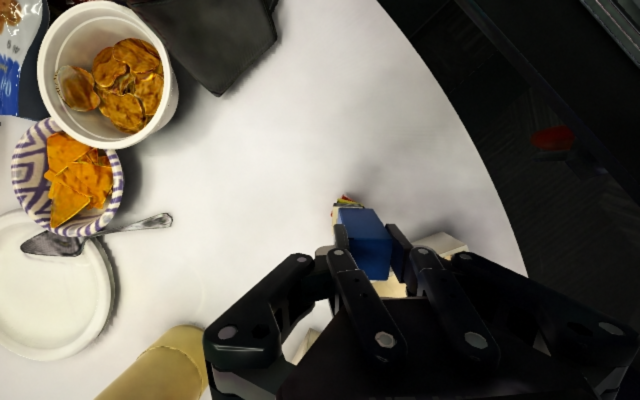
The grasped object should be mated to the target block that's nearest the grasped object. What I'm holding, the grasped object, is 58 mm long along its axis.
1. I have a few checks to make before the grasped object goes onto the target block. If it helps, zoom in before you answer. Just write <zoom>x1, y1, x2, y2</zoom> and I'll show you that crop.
<zoom>310, 150, 430, 270</zoom>
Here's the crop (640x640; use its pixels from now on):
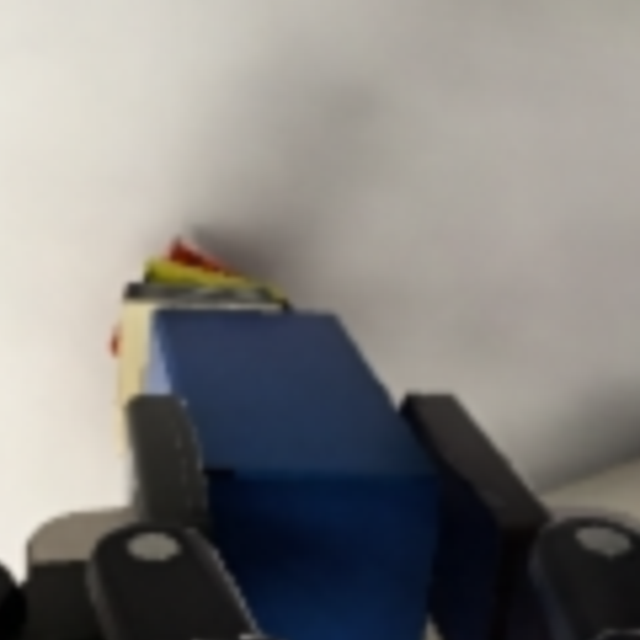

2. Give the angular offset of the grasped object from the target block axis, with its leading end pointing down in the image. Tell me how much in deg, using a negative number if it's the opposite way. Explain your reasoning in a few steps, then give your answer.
Leading end at (236, 395)
50 mm back along its center line: (295, 554)
If it were straight, that would be at (262, 476)
The difference has a component of 80.3 px down in the image
At about 8.12 px/mm, that's 80.3 / 8.12 = 9.9 mm
Its back end leans asin(9.9 / 50) = 11° that way, so its leading end points up in the image
So: -11

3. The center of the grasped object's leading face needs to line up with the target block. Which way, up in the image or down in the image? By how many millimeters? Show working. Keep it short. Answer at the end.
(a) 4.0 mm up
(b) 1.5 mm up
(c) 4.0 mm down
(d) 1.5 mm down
Leading end at (236, 395), target block at (199, 381)
Gap along the axis ≈ 32.7 mm
Pushed straight on, it lands at (225, 360)
Its miss has a component of 21.6 px up in the image
Scale that way ≈ 5.45 px/mm
Offset = 21.6 / 5.45 = 4.0 mm
So: c

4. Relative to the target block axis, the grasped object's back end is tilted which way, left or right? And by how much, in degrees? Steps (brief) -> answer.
Leading end at (236, 395)
50 mm back along its center line: (295, 554)
If it were straight, that would be at (262, 476)
The difference has a component of 35.4 px right
At about 8.39 px/mm, that's 35.4 / 8.39 = 4.2 mm
Its back end leans asin(4.2 / 50) = 5° that way, so its leading end points left
So: right, 5 degrees

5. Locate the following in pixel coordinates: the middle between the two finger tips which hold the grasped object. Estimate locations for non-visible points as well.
(286, 459)

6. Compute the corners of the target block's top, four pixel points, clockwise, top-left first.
(120, 296), (285, 304), (277, 466), (114, 458)

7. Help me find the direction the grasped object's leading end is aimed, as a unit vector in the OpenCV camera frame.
[-0.01, -0.29, 0.96]

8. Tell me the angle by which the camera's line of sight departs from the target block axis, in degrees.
11 degrees
